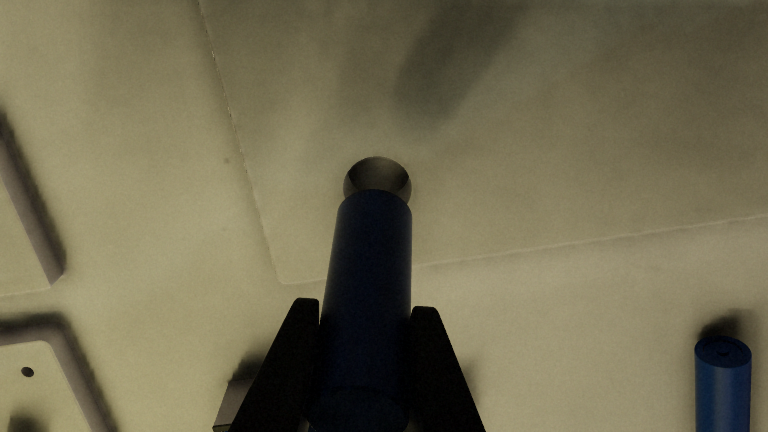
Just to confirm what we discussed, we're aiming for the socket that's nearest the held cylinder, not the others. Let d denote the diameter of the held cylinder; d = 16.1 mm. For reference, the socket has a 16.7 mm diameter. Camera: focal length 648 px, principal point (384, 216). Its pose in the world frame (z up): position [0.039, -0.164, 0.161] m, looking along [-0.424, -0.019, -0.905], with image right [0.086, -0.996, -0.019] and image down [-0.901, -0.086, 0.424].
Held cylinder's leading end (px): (374, 217)
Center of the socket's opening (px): (377, 188)
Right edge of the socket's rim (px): (411, 191)
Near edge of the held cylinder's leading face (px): (376, 187)
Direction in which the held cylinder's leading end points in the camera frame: [0.04, -0.63, 0.77]
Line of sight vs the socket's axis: 23 degrees
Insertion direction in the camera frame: [0.02, -0.42, 0.91]
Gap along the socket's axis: 23.1 mm
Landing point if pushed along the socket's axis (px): (377, 177)
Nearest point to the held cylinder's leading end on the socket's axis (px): (374, 230)

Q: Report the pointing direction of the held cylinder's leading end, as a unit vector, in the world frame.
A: [0.25, 0.00, -0.97]

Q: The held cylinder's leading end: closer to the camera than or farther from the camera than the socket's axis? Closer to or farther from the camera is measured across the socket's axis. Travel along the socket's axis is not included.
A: Closer

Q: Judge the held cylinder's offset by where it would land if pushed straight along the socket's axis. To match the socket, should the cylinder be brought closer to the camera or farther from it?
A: Farther

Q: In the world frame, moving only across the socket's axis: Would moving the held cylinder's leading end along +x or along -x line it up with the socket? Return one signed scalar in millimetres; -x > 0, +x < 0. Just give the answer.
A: 3.0

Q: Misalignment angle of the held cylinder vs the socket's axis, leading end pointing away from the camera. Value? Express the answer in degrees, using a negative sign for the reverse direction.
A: -14

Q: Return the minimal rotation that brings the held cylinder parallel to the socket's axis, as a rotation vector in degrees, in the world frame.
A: [0, 14, 0]

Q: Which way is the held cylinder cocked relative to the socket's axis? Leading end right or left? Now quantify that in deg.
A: 0 degrees
